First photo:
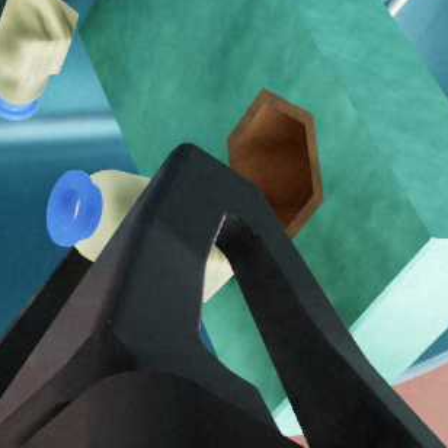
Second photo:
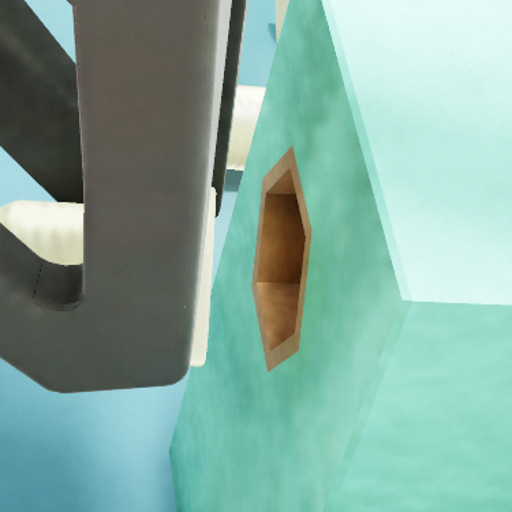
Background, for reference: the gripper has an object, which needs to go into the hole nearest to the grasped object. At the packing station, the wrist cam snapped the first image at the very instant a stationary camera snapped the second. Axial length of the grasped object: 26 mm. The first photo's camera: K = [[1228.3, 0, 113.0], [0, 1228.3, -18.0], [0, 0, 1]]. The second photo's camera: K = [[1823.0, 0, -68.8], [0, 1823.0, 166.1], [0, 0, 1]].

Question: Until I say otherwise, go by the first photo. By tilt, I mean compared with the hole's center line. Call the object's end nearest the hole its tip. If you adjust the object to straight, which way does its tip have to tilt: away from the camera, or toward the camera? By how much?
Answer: Toward the camera, 3 degrees

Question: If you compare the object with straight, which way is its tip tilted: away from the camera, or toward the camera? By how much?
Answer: Away from the camera, 3 degrees

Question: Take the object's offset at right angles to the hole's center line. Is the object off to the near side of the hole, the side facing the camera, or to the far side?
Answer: far

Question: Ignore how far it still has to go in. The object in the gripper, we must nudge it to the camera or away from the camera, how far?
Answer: To the camera, 3.3 mm.

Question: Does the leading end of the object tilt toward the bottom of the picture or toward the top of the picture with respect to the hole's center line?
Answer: down

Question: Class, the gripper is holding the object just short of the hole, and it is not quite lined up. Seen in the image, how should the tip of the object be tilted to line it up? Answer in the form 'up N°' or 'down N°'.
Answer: up 11°
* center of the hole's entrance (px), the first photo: (272, 168)
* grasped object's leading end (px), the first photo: (210, 239)
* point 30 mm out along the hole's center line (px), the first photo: (103, 167)
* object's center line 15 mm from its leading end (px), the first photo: (129, 221)
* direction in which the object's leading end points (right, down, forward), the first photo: [0.81, 0.28, 0.51]
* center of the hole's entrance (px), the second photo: (279, 260)
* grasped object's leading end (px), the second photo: (210, 277)
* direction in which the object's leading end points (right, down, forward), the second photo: [0.99, 0.06, -0.14]
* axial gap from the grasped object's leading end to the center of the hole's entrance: 9.7 mm
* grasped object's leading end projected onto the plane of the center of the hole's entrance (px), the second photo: (306, 281)
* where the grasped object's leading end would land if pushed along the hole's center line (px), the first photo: (261, 237)
